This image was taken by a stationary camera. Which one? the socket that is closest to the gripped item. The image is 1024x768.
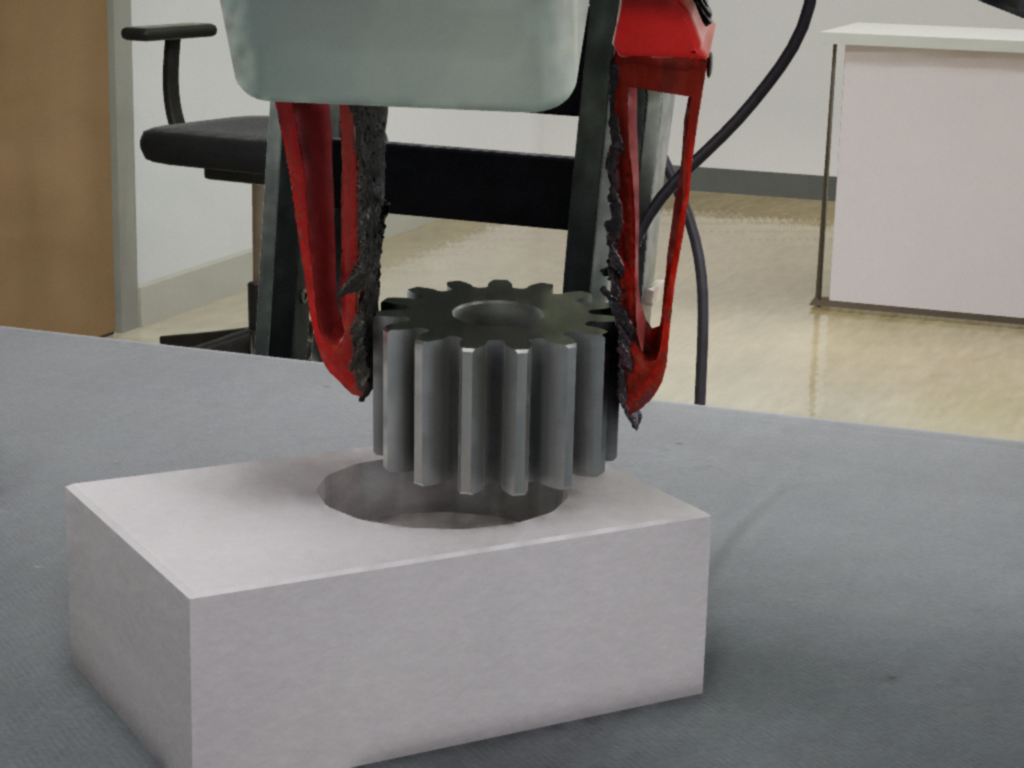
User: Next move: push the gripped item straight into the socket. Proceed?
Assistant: Not yet. Swing the gripped item's back end 5 degrees farther from the camera, pivoting on its leading end. Shift the gripped item 9.1 mm left and 1.4 mm farther from the camera. Then guide it straight in.
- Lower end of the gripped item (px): (495, 451)
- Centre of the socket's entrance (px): (442, 489)
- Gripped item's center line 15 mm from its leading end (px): (496, 369)
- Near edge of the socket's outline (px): (440, 529)
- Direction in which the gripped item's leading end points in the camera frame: [-0.02, 0.95, 0.32]
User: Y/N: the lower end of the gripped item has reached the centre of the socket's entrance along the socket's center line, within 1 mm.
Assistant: No
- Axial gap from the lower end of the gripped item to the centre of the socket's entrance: 7.7 mm
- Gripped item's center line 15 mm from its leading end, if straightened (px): (497, 367)
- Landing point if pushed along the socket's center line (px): (494, 493)
